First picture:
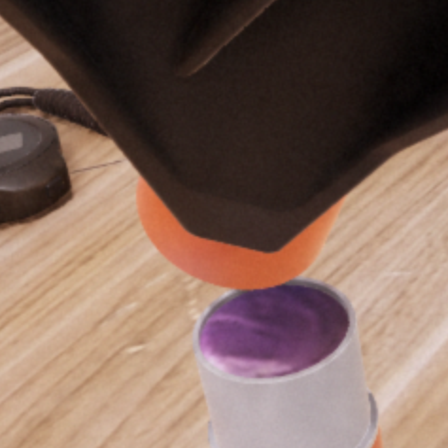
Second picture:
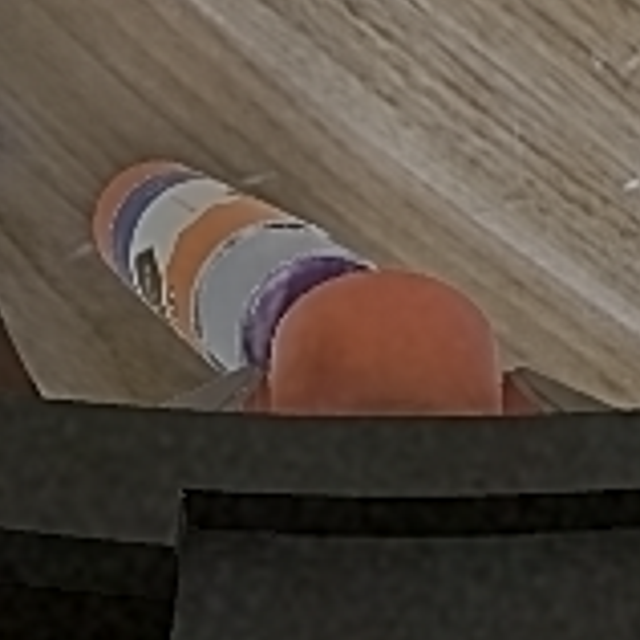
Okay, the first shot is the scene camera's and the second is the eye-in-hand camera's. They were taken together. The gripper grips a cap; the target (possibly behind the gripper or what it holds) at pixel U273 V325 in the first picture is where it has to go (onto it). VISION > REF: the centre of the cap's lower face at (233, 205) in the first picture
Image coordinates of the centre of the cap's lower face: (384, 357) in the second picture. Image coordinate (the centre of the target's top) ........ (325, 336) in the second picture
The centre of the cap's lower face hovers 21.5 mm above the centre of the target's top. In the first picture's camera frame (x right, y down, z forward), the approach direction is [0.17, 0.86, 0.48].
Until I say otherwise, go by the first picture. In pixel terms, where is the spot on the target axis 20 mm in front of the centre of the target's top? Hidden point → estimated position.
(250, 212)
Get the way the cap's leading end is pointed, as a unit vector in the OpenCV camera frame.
[-0.21, 0.62, 0.76]
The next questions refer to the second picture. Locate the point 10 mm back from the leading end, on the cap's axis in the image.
(384, 407)
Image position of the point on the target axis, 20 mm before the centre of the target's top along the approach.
(381, 371)
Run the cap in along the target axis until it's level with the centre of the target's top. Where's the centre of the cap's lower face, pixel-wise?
(323, 321)
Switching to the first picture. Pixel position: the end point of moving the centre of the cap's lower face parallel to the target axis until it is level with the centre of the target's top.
(258, 327)
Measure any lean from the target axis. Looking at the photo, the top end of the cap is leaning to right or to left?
right
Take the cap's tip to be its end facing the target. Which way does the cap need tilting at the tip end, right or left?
Right
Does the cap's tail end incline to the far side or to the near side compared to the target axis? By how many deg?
25° to the near side
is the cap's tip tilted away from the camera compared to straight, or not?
yes
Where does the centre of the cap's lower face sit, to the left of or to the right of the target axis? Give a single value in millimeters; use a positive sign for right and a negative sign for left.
-2.2
